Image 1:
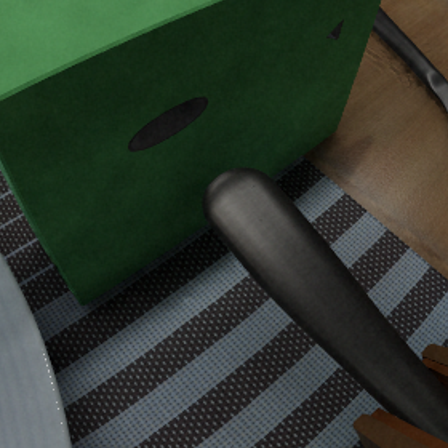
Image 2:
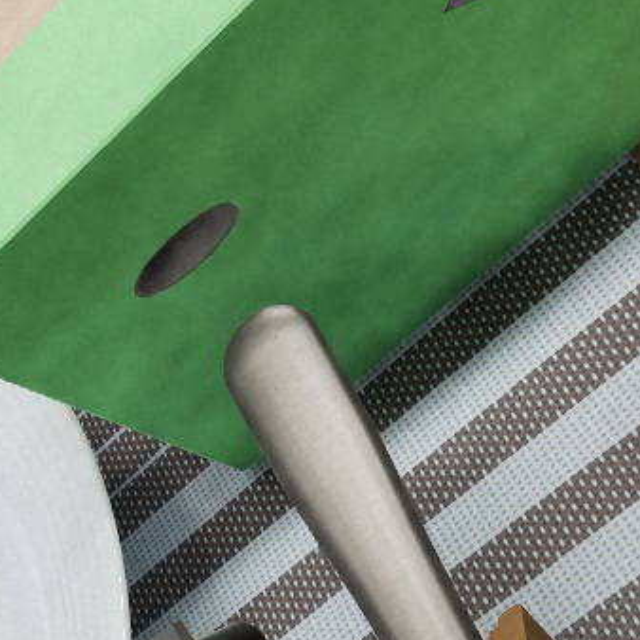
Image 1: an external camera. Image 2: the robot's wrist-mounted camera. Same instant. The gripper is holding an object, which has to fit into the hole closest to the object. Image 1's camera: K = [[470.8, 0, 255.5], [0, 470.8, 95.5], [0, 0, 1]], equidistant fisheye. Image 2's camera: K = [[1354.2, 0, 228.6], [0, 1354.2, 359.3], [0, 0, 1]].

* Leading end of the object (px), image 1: [220, 174]
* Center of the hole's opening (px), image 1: [169, 123]
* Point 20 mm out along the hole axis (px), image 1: [221, 177]
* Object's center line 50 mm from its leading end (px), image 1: [357, 337]
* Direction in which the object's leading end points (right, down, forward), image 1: [-0.62, -0.68, 0.38]
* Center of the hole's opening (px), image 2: [185, 251]
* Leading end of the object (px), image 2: [250, 318]
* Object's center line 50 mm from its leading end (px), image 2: [388, 568]
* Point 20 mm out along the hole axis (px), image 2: [228, 332]
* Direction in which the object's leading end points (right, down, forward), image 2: [-0.42, -0.79, 0.45]
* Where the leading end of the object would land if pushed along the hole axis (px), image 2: [213, 251]
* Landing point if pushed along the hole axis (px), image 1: [178, 132]
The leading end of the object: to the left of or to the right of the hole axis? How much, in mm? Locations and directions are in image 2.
Right, 4.5 mm
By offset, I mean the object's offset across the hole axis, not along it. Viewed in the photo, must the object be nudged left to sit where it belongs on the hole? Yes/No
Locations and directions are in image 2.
Yes
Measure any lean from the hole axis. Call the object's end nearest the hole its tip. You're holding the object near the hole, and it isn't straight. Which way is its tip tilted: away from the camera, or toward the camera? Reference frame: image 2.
toward
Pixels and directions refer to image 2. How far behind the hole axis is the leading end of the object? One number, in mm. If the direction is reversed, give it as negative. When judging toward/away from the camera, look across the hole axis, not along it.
3.8
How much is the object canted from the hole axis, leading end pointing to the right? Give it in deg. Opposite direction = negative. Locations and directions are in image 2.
0
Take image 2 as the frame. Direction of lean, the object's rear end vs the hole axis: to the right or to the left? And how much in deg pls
0 deg
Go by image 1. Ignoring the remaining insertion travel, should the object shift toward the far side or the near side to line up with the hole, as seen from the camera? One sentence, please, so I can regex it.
It should shift toward the near side.
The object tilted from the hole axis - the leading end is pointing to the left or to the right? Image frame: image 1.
Right
